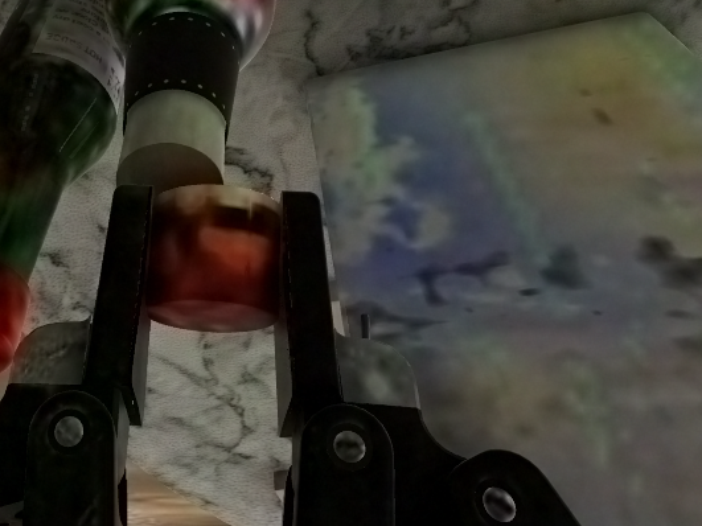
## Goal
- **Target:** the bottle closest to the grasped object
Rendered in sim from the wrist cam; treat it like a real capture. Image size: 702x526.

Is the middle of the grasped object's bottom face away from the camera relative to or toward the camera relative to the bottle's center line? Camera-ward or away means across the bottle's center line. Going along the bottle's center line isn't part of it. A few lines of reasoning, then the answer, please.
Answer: Leading end at [215, 211], bottle at [169, 185]
Gap along the axis ≈ 7.9 mm
Pushed straight on, it lands at [216, 183]
Its miss has a component of 4.9 px toward the camera
Scale that way ≈ 3.85 px/mm
Offset = 4.9 / 3.85 = 1.3 mm
Answer: Toward

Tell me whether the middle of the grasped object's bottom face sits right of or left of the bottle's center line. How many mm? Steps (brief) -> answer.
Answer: Leading end at [215, 211], bottle at [169, 185]
Gap along the axis ≈ 7.9 mm
Pushed straight on, it lands at [216, 183]
Its miss has a component of 47.0 px right
Scale that way ≈ 5.13 px/mm
Offset = 47.0 / 5.13 = 9.2 mm
Answer: Right, 9.2 mm

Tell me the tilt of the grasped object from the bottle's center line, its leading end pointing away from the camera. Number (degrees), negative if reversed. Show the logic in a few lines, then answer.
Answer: If it were straight, the grasped object would be seen about 44° from end-on
It's seen about 68° from end-on
Its back end leans 68 - 44 = 24° away from the camera, so its leading end points toward the camera
Answer: -24
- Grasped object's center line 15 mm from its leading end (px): [212, 291]
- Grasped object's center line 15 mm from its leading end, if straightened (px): [214, 273]
